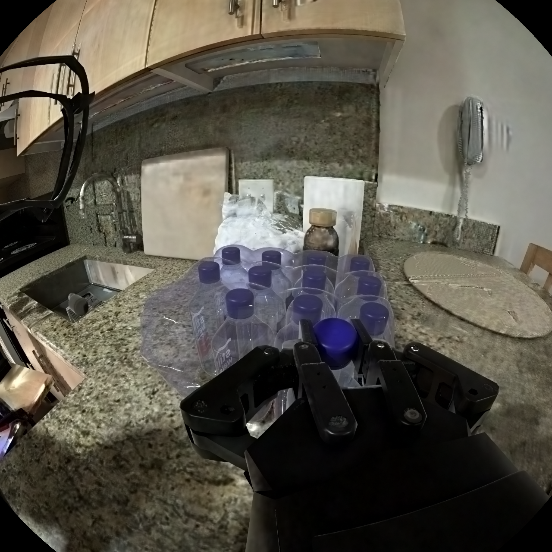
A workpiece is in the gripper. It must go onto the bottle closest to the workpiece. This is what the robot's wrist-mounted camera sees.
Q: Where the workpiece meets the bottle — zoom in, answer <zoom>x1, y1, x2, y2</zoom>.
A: <zoom>270, 290, 370, 390</zoom>
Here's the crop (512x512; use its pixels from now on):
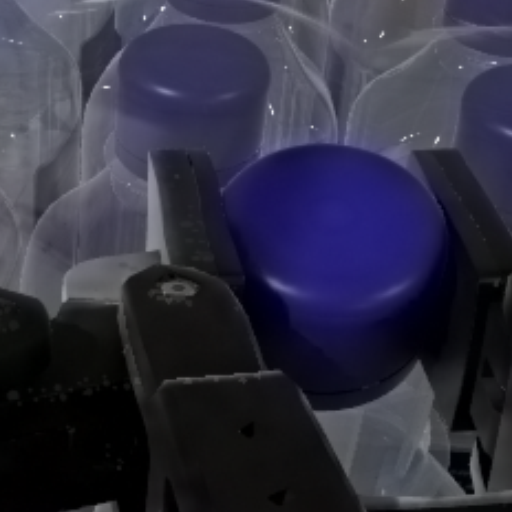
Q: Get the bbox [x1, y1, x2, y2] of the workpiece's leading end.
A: [203, 239, 425, 412]
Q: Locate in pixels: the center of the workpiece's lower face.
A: [315, 321]
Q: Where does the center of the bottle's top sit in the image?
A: [360, 346]
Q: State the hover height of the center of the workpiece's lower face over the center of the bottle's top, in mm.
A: 4.6 mm
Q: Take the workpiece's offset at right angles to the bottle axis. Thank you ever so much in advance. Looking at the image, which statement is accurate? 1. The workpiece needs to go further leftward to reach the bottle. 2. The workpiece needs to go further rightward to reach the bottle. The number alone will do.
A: 2
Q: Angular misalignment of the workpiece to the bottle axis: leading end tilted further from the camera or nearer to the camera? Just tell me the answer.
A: Further
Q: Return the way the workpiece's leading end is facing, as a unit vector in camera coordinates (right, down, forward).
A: [0.05, 0.84, 0.55]
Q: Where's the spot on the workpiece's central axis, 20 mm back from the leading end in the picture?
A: [332, 216]
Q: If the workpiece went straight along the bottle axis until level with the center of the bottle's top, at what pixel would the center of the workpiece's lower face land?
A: [310, 347]
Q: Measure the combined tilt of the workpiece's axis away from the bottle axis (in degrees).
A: 9°
